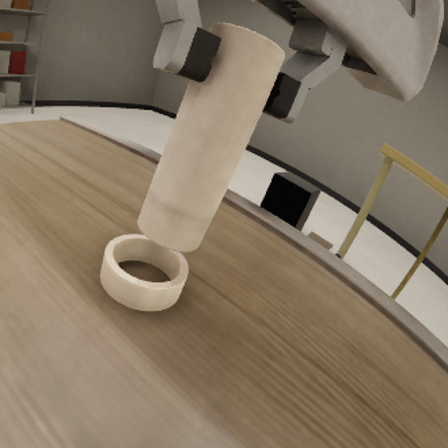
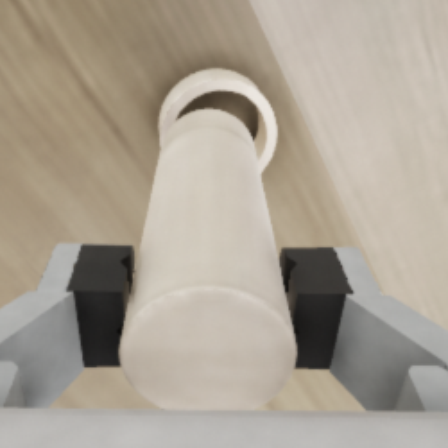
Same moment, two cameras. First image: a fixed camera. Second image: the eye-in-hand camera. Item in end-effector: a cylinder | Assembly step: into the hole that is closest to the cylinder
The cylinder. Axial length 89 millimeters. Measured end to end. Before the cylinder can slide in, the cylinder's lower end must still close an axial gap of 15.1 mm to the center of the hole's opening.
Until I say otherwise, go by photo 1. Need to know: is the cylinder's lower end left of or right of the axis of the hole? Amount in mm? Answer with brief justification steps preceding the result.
Leading end at [168, 232], hole at [147, 258]
Gap along the axis ≈ 15.1 mm
Pushed straight in, it lands at [159, 259]
Its miss has a component of 11.5 px right
Scale that way ≈ 2.14 px/mm
Offset = 11.5 / 2.14 = 5.4 mm
So: 5.4 mm right

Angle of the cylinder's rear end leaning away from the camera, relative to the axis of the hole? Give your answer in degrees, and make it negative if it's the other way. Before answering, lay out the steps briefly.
If it were straight, the cylinder would be seen about 62° from end-on
It's seen about 64° from end-on
Its rear end leans 64 - 62 = 2° away from the camera, so its leading end points toward the camera
So: 2

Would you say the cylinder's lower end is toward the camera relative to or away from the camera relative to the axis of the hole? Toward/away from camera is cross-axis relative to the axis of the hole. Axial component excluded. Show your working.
Photo 1: leading end at [168, 232], hole at [147, 258]
Photo 2: leading end at [207, 154], hole at [219, 139]
Let g be the gap along the axis, d the offset away from photo 1's camera, and s the offset to the right in photo 1
s ≈ 5.4 mm
In photo 1 it looks 13.6 mm out along the axis: 0.83 g + 0.56 d - 0.01 s = 13.6
In photo 2 it looks -5.1 mm across the axis (right is positive): -0.75 d - 0.67 s = -5.1
Solving: g = 15.1 mm, d = 2.0 mm
So: Away

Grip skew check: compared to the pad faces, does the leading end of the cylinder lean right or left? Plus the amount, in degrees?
1° left

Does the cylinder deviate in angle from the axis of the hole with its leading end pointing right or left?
Left
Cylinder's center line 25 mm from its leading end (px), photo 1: [189, 182]
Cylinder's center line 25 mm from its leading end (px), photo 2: [208, 189]
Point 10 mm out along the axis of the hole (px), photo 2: [223, 149]
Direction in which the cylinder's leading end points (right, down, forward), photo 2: [0.01, -0.51, 0.86]
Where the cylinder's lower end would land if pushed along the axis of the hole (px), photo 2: [202, 137]

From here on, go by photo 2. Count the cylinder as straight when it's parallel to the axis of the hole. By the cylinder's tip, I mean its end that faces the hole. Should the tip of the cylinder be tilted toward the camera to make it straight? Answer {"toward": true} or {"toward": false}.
{"toward": true}

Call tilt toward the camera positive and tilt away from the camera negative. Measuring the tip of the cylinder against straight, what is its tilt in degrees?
-2°
